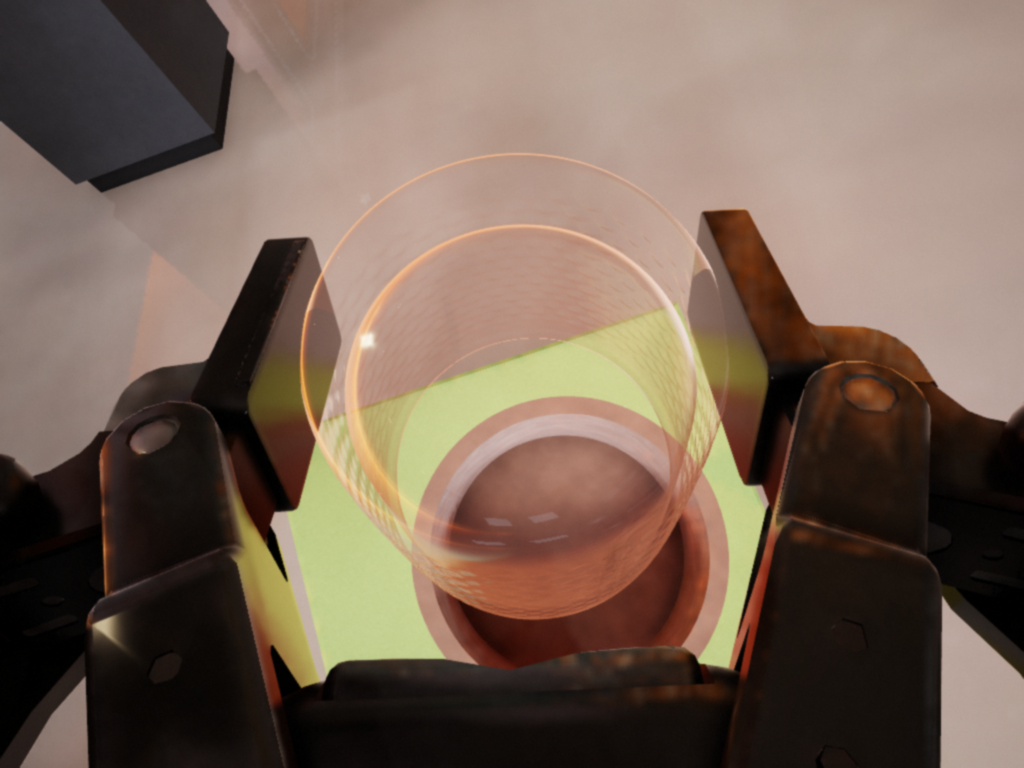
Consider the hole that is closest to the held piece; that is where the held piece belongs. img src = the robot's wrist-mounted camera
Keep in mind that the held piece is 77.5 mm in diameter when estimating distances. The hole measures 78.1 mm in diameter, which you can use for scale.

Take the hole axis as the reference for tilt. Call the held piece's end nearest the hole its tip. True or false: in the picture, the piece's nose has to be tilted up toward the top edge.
True

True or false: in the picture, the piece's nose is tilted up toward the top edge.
False

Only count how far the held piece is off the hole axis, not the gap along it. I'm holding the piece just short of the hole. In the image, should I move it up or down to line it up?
down

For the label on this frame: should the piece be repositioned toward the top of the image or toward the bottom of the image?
Bottom

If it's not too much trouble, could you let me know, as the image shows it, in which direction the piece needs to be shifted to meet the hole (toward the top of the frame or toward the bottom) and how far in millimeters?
Toward the bottom of the frame, 21.8 mm

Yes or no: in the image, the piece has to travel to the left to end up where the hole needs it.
No
